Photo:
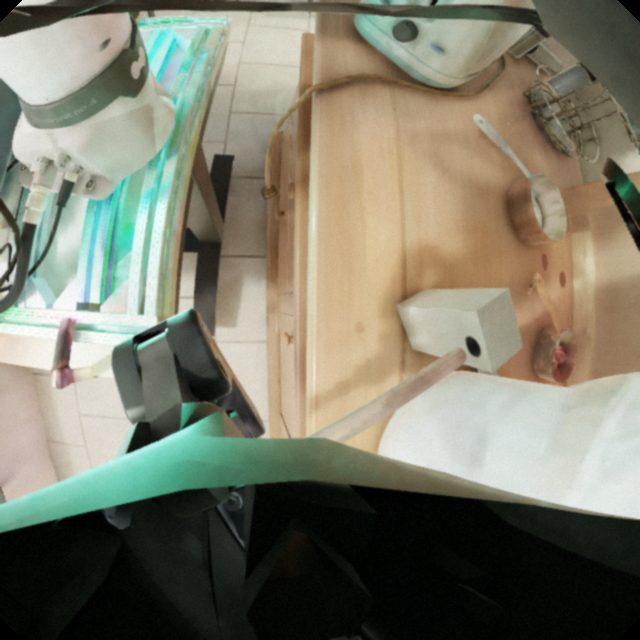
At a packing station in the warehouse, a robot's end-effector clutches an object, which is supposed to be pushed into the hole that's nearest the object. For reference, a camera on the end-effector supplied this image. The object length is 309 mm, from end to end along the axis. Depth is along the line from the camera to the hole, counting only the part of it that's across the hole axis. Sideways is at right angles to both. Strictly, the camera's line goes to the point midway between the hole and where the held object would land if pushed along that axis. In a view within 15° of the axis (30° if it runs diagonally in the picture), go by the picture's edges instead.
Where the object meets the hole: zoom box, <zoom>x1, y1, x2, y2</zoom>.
<zoom>390, 310, 490, 410</zoom>
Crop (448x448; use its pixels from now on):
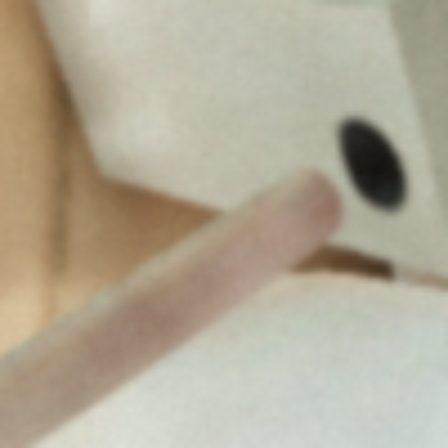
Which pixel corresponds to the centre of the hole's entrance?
(371, 164)
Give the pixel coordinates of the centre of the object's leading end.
(323, 194)
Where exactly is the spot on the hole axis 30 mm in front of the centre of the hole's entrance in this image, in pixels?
(224, 269)
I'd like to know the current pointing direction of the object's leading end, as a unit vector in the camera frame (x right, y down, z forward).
[0.87, -0.42, 0.27]
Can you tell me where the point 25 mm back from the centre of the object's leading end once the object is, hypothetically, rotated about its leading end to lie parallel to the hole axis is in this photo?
(196, 283)
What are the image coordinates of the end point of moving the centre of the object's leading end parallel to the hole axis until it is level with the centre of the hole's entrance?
(368, 161)
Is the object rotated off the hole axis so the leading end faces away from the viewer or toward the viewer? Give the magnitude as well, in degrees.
4° away
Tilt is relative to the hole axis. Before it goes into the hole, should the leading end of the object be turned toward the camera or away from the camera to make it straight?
toward
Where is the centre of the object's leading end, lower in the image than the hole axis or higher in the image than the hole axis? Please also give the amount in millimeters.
0.6 mm higher
